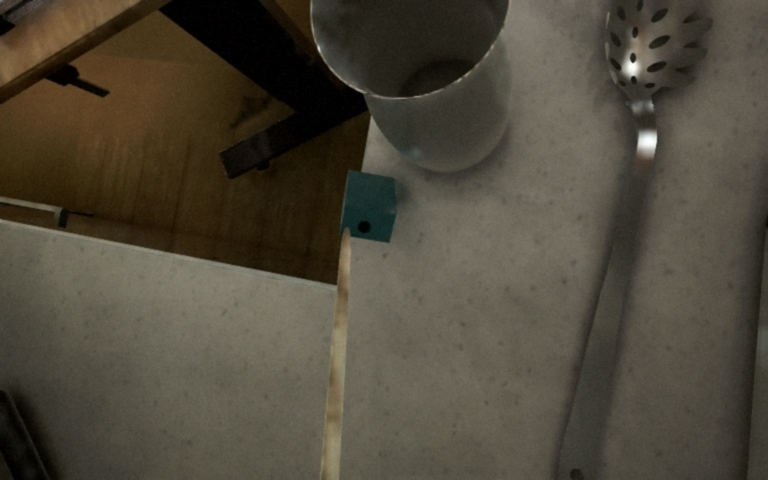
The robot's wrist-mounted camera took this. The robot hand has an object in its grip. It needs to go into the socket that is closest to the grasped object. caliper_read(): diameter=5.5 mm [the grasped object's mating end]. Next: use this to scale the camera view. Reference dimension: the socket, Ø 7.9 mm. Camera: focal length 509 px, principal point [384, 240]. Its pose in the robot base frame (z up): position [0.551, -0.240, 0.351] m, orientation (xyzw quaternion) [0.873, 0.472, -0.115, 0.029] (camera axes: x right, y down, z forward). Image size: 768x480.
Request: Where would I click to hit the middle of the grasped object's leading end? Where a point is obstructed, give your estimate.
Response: [347, 228]
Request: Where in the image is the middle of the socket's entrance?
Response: [364, 227]
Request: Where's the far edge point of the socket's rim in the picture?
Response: [363, 233]
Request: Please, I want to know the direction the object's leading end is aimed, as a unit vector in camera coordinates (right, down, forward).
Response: [-0.02, -0.54, 0.84]
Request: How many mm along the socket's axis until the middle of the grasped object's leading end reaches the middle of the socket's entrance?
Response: 7.2 mm
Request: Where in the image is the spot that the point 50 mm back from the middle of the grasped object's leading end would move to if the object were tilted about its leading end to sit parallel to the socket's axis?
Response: [342, 282]
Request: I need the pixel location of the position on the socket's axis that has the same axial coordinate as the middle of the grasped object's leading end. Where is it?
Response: [364, 233]
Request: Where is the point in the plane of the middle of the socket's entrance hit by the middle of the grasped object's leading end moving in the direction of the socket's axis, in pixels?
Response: [347, 222]
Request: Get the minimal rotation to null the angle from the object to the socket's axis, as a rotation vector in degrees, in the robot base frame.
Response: [0, 0, 0]
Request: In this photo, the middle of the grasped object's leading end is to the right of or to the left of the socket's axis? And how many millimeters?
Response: Left, 9.8 mm
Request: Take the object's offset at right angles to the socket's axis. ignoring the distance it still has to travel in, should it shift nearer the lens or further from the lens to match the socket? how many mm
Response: further from the lens, 2.5 mm
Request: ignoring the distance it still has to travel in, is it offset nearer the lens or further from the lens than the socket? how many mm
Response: nearer the lens, 2.5 mm
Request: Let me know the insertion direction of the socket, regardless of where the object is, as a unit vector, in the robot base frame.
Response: [-0.60, 0.15, -0.79]
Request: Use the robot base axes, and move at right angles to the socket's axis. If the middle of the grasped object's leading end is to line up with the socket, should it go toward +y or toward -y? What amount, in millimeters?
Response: +y, 6.0 mm
